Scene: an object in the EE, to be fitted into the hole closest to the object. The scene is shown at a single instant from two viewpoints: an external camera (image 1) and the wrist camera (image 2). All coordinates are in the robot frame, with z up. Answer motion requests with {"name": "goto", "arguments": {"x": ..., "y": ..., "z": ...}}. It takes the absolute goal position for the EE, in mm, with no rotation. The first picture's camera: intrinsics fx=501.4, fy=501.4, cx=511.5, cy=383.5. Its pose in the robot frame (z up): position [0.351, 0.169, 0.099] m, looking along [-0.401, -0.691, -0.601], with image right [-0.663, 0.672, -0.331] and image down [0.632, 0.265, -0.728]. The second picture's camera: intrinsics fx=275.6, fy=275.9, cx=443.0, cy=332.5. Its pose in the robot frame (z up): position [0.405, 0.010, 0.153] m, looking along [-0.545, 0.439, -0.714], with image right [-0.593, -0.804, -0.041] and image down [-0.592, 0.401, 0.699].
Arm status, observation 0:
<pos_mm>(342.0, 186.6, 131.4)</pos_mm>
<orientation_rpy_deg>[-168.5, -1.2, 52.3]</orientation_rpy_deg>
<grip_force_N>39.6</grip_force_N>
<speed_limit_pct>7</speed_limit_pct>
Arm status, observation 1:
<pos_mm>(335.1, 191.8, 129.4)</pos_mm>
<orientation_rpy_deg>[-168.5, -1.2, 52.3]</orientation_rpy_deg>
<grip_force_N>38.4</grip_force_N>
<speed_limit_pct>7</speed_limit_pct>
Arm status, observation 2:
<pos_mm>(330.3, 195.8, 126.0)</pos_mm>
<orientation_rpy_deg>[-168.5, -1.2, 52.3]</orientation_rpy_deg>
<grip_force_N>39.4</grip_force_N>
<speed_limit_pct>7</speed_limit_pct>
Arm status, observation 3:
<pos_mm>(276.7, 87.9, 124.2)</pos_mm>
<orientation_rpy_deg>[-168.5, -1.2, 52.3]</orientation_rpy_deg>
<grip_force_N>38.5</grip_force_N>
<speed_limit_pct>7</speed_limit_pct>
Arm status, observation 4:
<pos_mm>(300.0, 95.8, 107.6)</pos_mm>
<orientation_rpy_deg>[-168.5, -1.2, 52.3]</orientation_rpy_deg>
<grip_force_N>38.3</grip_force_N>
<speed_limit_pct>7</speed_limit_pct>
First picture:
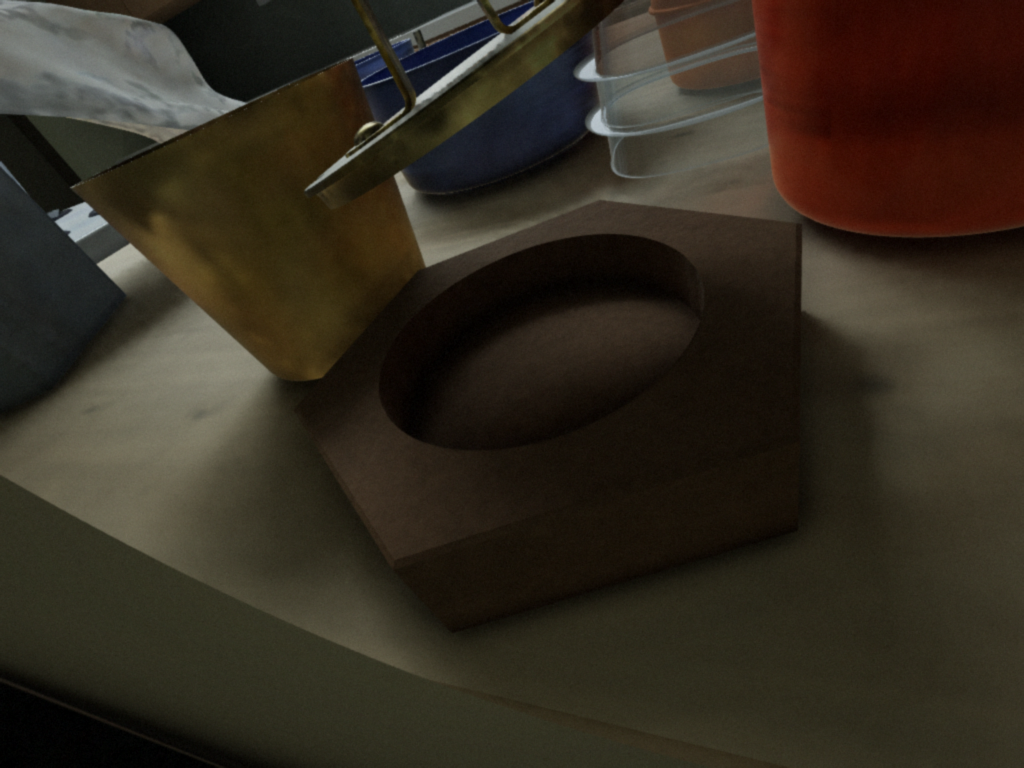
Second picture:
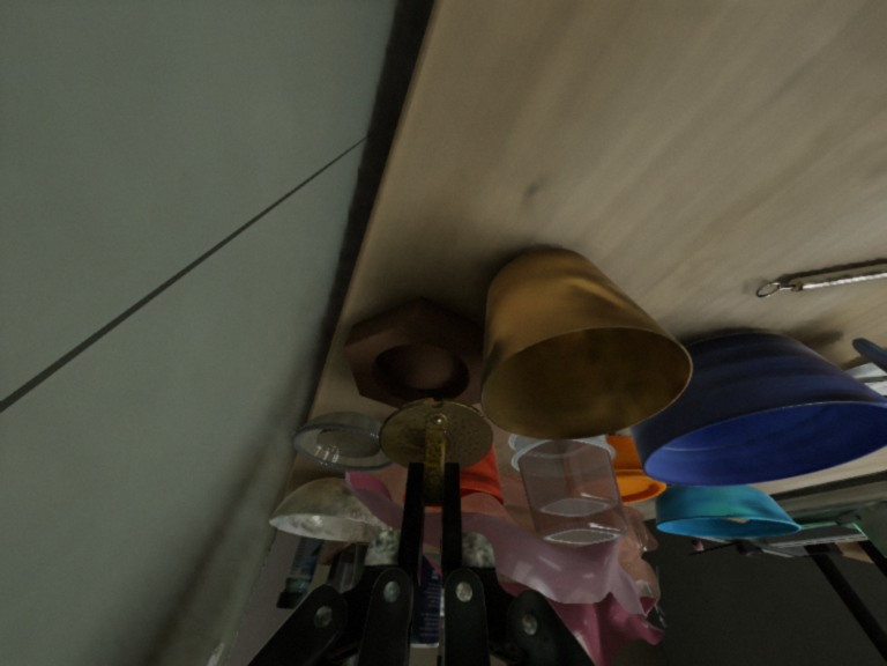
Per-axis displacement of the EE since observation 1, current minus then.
(-35.1, -96.0, -21.8)
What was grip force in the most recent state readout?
38.3 N
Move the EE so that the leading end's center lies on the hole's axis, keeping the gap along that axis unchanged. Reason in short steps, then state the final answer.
Now at (300.0, 95.8, 107.6)
Move by (10.0, 7.1, 0.0)
x: 300.0 + 10.0 = 310.0
y: 95.8 + 7.1 = 102.9
z: 107.6 + 0.0 = 107.6
Final answer: {"name": "goto", "arguments": {"x": 310.0, "y": 102.9, "z": 107.6}}
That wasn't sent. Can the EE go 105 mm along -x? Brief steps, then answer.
Now at (300.0, 95.8, 107.6)
Move by (-105.0, 0.0, 0.0)
x: 300.0 - 105.0 = 195.0
y: 95.8 + 0.0 = 95.8
z: 107.6 + 0.0 = 107.6
Final answer: {"name": "goto", "arguments": {"x": 195.0, "y": 95.8, "z": 107.6}}
